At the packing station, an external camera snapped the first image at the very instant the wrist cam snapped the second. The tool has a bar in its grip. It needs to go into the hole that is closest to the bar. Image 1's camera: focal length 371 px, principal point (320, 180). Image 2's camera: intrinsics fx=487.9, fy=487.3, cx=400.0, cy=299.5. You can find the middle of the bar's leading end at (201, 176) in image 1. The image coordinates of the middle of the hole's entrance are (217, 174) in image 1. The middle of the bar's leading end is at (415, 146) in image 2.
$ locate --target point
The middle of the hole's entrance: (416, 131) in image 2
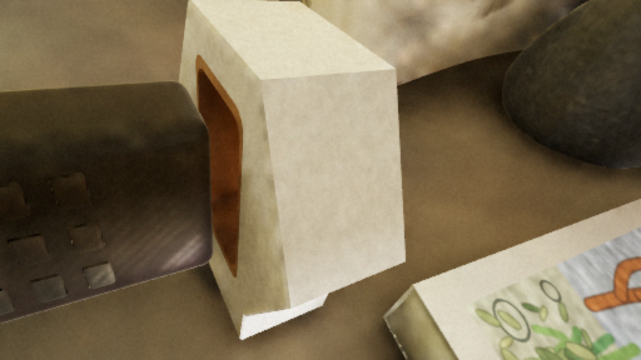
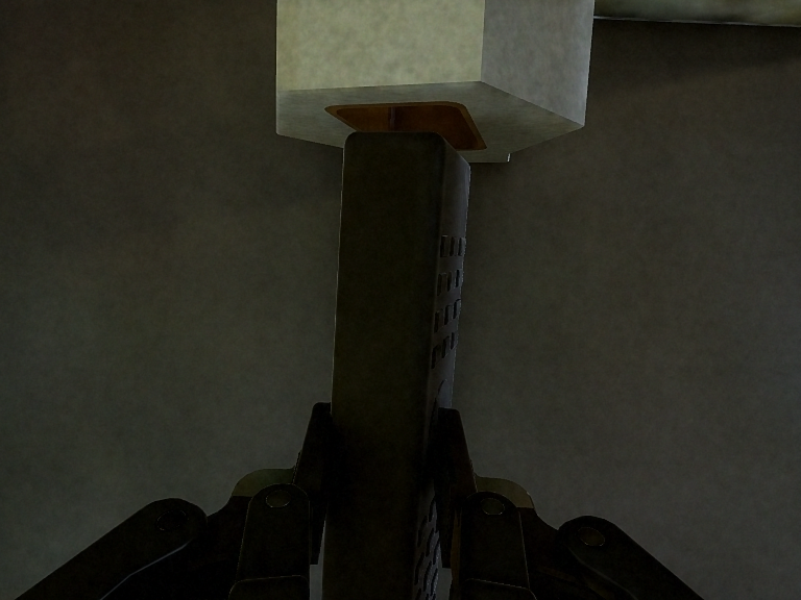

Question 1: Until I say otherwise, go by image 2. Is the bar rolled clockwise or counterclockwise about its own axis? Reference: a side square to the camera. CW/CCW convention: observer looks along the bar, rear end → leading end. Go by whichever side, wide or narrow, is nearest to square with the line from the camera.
Counterclockwise
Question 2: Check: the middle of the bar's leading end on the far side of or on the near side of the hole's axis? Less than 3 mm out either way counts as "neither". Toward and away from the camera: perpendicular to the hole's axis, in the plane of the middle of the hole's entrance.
neither
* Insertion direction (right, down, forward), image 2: [0.04, -0.99, -0.12]
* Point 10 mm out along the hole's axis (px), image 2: (415, 167)
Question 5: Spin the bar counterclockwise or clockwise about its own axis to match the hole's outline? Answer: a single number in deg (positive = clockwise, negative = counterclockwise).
1
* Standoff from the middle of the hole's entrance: 4.1 mm
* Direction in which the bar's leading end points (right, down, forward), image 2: [0.07, -0.99, -0.13]
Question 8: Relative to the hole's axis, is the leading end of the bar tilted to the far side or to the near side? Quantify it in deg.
Near side, 1°
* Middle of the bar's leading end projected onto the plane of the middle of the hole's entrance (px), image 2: (416, 131)
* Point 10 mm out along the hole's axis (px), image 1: (179, 181)
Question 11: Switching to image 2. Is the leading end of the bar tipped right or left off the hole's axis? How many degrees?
Right, 1°
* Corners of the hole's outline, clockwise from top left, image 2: (329, 109), (456, 104), (482, 148), (390, 149)
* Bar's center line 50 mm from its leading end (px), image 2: (403, 320)
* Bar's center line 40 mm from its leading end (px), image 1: (16, 209)
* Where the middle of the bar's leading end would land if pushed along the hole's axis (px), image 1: (216, 173)
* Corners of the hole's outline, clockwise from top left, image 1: (197, 61), (240, 124), (234, 274), (203, 204)
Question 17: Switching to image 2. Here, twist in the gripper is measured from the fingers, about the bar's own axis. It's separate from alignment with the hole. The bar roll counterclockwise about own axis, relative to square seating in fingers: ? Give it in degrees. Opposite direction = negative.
19
